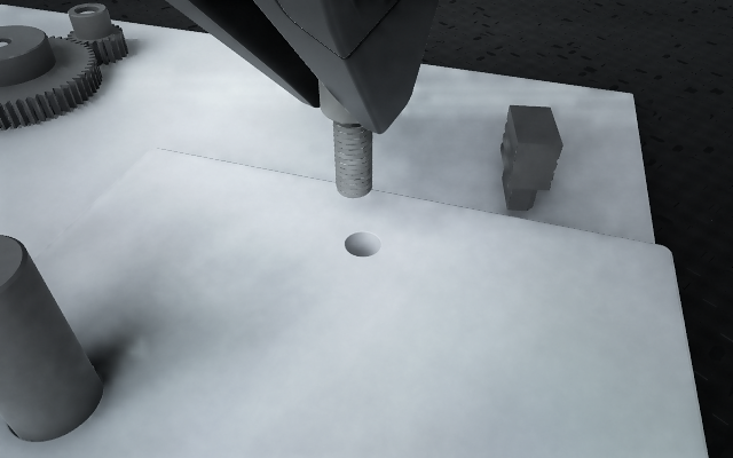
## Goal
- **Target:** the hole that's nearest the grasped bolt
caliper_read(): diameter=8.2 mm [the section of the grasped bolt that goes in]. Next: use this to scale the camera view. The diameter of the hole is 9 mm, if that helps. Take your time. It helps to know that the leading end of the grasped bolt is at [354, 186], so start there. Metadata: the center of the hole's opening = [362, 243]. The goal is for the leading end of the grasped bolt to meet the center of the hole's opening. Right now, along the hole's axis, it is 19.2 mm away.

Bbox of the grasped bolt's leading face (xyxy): [336, 175, 372, 198]
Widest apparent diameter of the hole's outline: 36 px
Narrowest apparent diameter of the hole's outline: 25 px
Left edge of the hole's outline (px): [344, 243]
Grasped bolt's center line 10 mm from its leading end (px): [353, 149]
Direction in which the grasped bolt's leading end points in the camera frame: [0.00, 0.73, 0.68]
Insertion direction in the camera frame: [-0.01, 0.74, 0.67]
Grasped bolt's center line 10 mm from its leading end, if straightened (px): [354, 149]
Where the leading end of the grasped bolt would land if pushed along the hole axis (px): [354, 247]
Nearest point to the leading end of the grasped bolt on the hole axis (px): [363, 182]

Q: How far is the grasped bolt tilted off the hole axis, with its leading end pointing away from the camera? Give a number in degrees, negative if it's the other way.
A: 1

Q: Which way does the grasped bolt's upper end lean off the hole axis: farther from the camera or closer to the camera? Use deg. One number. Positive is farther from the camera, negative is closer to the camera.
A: -1

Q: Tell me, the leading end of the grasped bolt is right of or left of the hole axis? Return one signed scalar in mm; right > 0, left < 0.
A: -2.2

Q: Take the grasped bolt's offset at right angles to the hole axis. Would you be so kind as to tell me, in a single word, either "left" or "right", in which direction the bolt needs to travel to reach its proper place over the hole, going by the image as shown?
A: right

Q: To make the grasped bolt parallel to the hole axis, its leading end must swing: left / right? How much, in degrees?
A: 1° left

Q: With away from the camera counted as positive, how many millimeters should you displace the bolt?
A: 1.5 mm

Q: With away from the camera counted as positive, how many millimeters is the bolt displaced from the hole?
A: -1.5 mm
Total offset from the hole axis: 2.6 mm
